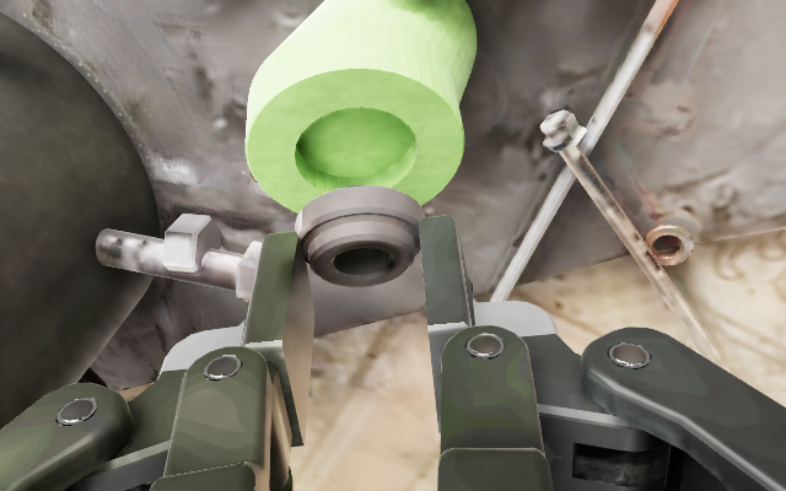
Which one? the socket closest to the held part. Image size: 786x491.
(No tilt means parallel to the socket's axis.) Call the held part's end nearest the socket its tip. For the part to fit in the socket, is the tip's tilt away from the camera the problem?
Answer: No
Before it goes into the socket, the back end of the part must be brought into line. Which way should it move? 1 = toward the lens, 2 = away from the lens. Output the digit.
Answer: 1
